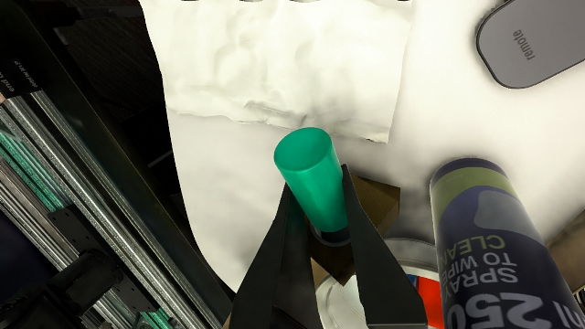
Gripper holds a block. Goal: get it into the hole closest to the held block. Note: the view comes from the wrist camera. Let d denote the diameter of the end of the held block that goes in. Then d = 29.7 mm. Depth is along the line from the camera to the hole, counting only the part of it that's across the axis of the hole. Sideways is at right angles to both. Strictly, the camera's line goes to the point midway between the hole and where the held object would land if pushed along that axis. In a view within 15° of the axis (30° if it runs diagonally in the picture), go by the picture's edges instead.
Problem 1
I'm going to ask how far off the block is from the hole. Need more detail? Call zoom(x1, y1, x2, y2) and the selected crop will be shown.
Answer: zoom(270, 150, 410, 290)
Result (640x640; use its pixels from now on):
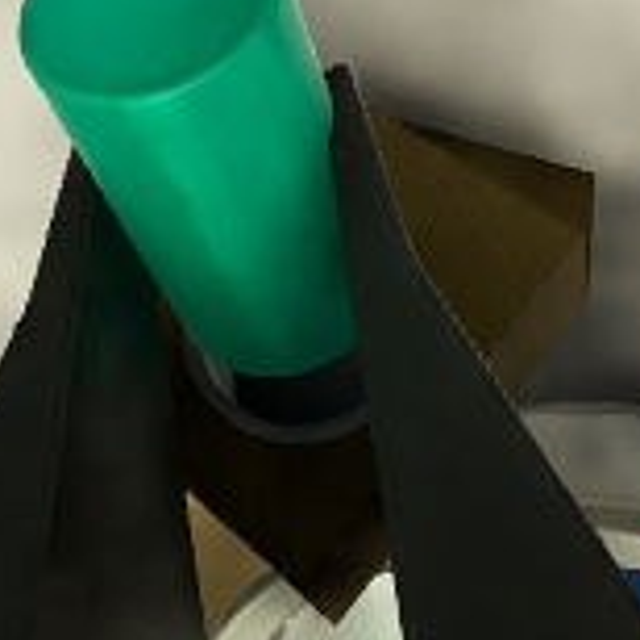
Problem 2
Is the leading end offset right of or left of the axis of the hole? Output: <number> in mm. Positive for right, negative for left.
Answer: 0.5
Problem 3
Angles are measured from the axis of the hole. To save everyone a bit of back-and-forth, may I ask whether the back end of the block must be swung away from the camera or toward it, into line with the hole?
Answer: Toward
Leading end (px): (280, 280)
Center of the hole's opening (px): (299, 323)
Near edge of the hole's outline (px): (346, 414)
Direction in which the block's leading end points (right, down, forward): [0.34, 0.62, 0.70]
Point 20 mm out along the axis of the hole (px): (269, 267)
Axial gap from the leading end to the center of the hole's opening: 14.6 mm
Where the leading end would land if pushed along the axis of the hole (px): (301, 320)
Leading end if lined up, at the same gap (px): (278, 283)
